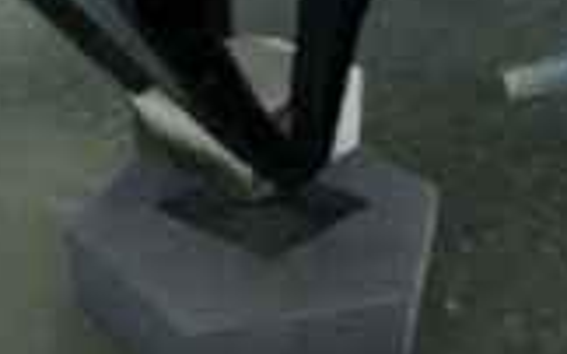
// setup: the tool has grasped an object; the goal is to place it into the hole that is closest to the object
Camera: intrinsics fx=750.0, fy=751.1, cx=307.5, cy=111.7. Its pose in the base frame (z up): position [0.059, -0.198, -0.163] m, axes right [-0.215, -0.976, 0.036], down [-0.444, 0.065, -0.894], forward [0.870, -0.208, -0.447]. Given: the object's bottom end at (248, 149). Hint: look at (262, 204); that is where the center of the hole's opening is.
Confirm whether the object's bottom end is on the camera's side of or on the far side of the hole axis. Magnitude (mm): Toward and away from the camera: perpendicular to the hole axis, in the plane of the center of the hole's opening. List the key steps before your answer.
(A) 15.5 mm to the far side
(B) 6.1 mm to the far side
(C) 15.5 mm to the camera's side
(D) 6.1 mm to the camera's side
Lower end at (248, 149), hole at (262, 204)
Gap along the axis ≈ 19.5 mm
Pushed straight in, it lands at (248, 218)
Its miss has a component of 13.9 px towards the camera
Scale that way ≈ 2.27 px/mm
Offset = 13.9 / 2.27 = 6.1 mm
Final answer: D

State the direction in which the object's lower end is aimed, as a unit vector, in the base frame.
[0.05, -0.03, -1.00]

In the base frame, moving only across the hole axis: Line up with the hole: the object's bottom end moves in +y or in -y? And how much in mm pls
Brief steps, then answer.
Move right ≈ 3.5 mm, along [-0.16, -0.99, 0.00]
Move away from the camera ≈ 6.1 mm, along [0.99, -0.16, 0.00]
y: 3.5 × -0.99 + 6.1 × -0.16 = -4.4 mm
Final answer: -y, 4.4 mm

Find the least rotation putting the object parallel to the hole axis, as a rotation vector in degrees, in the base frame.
[2, 3, 0]

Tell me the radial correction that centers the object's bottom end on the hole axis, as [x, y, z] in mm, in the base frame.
[5.5, -4.4, 0.0]

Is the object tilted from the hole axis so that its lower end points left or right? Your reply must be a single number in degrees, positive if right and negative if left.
+1

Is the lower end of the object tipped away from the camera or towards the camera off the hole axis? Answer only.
away

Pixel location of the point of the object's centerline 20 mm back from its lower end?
(247, 72)

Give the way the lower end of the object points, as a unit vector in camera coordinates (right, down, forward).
[-0.02, 0.87, 0.49]

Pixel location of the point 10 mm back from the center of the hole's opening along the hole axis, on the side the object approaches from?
(263, 170)
